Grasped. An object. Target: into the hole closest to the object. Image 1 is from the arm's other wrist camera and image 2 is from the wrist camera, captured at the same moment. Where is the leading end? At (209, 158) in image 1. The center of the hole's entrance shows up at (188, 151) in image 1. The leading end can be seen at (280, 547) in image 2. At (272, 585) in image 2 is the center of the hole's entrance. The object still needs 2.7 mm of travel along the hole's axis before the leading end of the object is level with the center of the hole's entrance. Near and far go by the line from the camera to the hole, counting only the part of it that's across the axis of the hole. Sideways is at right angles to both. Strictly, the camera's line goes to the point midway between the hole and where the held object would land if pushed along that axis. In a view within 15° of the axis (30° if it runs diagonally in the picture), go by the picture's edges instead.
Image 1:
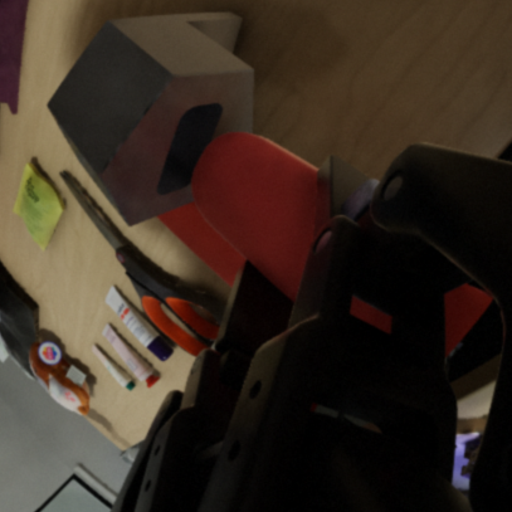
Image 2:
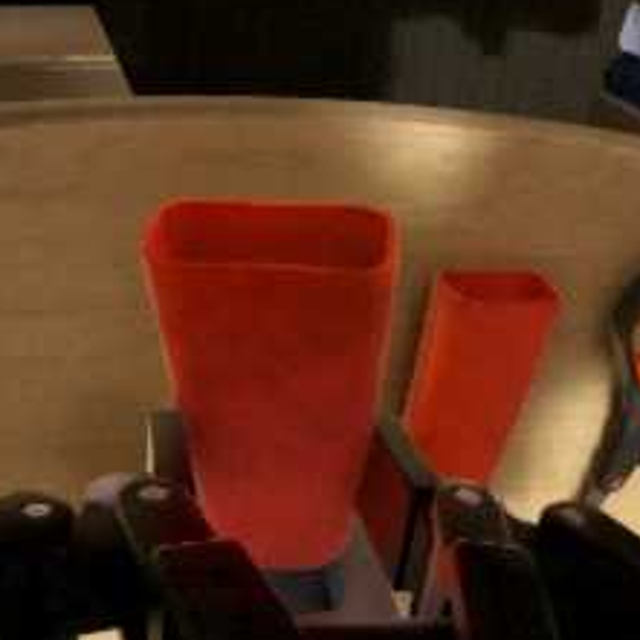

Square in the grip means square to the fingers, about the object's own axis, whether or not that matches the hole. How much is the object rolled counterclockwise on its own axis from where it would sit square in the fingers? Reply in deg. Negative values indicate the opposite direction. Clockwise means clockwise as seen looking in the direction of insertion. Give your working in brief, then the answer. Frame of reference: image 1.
Across its leading end, its midline runs from (197, 180) to (221, 136)
Square in the fingers, that would run from (200, 180) to (218, 136)
So it's rolled about 11° clockwise
=> -11
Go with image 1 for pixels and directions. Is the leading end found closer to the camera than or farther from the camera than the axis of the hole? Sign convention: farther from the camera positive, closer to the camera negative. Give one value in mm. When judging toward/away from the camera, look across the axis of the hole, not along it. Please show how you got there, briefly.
Image 1: leading end at (209, 158), hole at (188, 151)
Image 2: leading end at (280, 547), hole at (272, 585)
Let g be the gap along the axis, d the offset away from image 1's camera, and s the offset downward in image 1
s ≈ -3.1 mm
In image 1 it looks 7.5 mm out along the axis: 0.86 g + 0.52 d + 0.01 s = 7.5
In image 2 it looks 10.5 mm out along the axis: 0.46 g + 0.85 d - 0.26 s = 10.5
Solving: g = 2.8 mm, d = 9.9 mm
=> 9.9
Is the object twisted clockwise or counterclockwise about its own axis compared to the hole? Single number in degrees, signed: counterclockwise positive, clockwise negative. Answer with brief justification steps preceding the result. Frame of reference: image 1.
Across its leading end, its midline runs from (197, 180) to (221, 136)
Matched to the hole, that would run from (202, 179) to (215, 136)
So it's rolled about 20° clockwise
=> -20
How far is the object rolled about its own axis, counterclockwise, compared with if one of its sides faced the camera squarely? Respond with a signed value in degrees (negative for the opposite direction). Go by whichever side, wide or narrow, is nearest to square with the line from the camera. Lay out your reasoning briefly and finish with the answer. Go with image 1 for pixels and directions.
Across its leading end, its midline runs from (197, 180) to (221, 136)
Square to the camera, that would run from (193, 179) to (224, 138)
So it's rolled about 16° counterclockwise
=> 16
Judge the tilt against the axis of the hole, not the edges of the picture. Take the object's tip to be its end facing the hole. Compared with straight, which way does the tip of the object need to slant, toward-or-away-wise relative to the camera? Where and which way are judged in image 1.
Toward the camera
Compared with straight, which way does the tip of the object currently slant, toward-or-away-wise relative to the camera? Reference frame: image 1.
Away from the camera
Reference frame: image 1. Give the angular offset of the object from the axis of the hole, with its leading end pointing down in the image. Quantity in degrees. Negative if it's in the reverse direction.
5
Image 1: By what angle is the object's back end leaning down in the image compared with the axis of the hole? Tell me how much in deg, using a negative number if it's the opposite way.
-5
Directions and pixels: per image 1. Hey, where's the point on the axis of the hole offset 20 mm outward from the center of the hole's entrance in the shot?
(226, 187)
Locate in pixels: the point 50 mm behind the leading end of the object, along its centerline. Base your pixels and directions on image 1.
(315, 239)
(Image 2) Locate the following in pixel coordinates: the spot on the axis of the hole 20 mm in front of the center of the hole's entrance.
(280, 548)
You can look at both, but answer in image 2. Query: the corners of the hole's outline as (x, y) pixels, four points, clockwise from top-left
(193, 563), (333, 541), (352, 606), (206, 632)
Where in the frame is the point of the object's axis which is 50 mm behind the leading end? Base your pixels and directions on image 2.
(278, 433)
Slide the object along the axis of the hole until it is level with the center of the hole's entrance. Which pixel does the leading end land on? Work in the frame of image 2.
(279, 551)
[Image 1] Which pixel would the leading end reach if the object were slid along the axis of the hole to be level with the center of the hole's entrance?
(204, 154)
